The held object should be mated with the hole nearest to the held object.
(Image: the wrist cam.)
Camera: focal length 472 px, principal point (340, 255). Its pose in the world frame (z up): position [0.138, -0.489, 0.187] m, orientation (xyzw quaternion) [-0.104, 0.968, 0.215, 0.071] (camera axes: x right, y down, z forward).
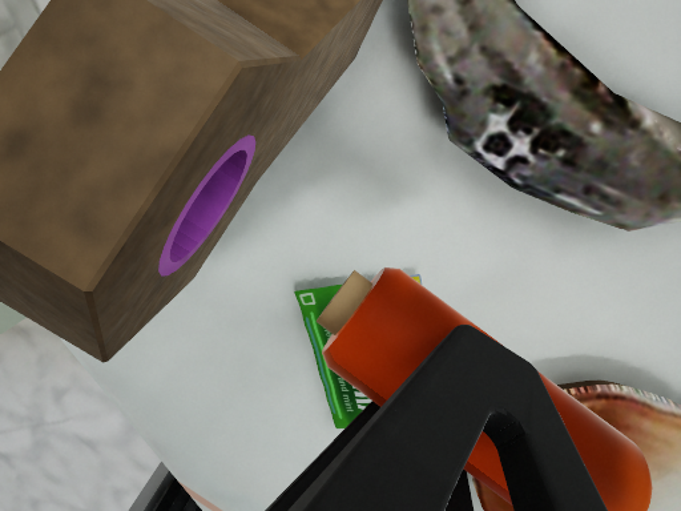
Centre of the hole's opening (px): (210, 206)
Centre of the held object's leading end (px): (335, 295)
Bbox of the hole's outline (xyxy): [169, 149, 247, 262]
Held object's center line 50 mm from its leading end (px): (573, 473)
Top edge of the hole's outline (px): (246, 151)
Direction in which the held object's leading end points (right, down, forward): [-0.80, -0.60, 0.02]
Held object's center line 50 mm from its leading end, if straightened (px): (571, 444)
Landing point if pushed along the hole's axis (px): (202, 211)

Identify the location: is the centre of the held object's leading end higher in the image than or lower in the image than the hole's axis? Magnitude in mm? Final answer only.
Lower, 1 mm

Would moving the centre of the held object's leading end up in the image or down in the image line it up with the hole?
Up

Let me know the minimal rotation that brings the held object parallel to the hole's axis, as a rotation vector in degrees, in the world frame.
[-2, -6, 1]

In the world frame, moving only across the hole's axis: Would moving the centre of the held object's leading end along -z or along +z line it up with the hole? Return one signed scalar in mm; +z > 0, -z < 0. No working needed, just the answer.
-3

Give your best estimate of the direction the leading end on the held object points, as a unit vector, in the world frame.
[0.92, -0.38, -0.11]

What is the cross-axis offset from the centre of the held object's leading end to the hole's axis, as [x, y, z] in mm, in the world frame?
[0.0, 0.0, -2.9]

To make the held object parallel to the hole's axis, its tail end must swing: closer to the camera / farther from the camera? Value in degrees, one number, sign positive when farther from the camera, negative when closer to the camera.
5

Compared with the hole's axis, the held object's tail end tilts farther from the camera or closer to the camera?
Closer

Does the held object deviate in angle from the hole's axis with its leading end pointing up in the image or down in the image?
Up

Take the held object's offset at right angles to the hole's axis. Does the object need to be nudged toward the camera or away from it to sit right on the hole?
Away from it

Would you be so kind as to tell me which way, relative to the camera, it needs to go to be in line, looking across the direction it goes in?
Away from the camera
